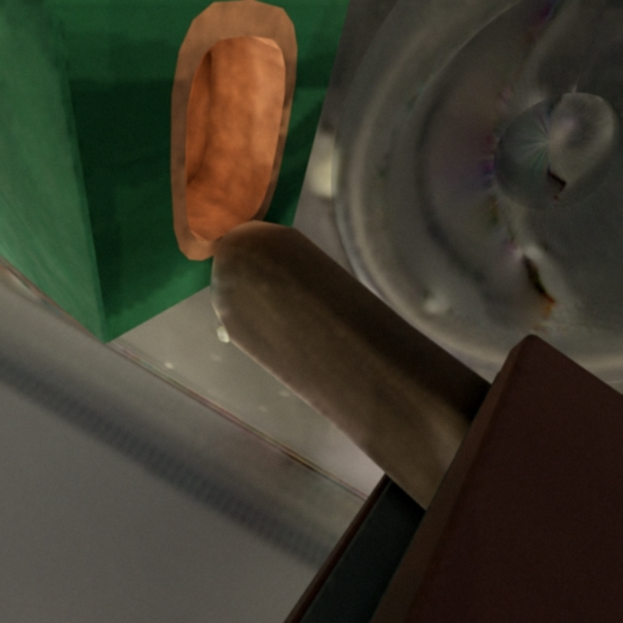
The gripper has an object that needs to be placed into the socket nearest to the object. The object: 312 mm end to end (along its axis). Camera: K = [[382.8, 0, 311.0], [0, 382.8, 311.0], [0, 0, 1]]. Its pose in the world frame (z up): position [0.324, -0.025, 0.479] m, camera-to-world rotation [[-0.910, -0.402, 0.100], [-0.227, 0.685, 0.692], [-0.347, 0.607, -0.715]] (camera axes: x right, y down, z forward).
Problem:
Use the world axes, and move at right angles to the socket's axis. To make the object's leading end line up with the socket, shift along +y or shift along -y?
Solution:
-y
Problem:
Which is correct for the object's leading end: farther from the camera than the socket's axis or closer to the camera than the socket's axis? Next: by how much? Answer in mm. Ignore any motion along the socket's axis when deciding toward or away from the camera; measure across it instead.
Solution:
farther, 13.8 mm
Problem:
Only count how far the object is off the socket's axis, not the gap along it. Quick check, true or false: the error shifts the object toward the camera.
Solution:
False
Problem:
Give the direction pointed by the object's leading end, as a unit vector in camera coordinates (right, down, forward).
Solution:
[-0.75, -0.61, 0.26]
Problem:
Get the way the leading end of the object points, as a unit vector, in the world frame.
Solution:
[0.95, -0.06, -0.30]
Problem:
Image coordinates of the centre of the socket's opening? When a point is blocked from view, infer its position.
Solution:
(236, 152)
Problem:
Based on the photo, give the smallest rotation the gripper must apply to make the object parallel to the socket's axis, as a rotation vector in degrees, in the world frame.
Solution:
[1, -3, 4]
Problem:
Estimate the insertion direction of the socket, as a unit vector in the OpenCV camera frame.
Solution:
[-0.80, -0.54, 0.27]
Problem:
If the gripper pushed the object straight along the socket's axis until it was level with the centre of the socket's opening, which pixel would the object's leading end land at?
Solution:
(229, 260)
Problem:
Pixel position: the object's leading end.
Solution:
(231, 261)
